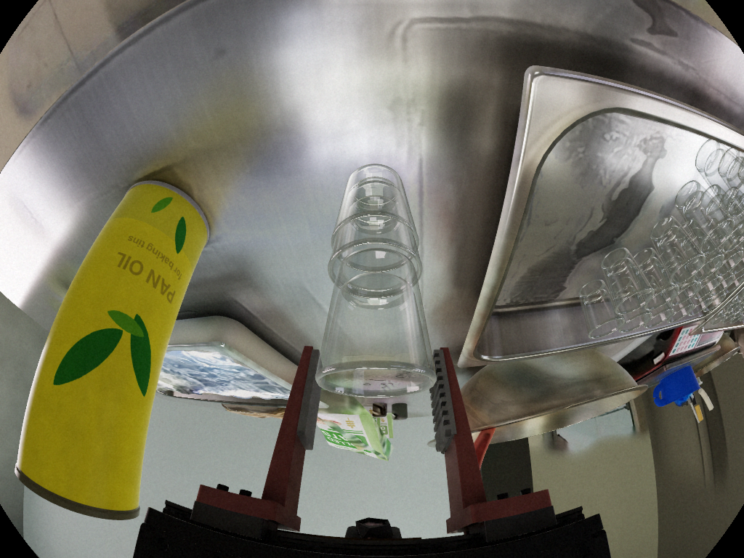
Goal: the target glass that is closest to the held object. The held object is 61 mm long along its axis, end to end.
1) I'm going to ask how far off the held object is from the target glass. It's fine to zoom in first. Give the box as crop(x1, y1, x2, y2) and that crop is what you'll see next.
crop(230, 140, 520, 430)
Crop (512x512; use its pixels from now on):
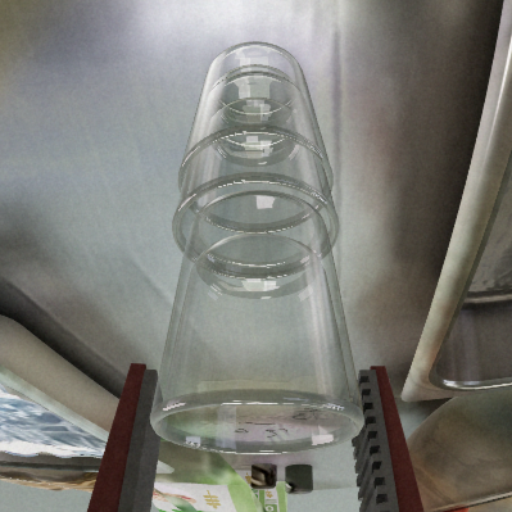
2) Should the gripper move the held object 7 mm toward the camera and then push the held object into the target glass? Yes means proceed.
No. That move goes the wrong way. Move the held object 7 mm away from the camera. Then guide it straight in.
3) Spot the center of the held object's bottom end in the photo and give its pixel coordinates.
(258, 230)
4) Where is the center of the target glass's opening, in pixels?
(255, 236)
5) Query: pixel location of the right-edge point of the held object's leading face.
(325, 230)
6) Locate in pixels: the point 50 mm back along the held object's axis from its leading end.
(258, 394)
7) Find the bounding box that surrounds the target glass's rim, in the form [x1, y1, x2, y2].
[179, 184, 332, 277]
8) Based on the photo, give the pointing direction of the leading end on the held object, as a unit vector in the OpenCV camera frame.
[0.01, -0.82, 0.57]
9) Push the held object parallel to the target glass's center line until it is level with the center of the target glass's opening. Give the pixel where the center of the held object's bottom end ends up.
(258, 222)
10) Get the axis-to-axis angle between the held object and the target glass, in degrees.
1 degree
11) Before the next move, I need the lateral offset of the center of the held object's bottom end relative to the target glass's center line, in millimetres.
7 mm
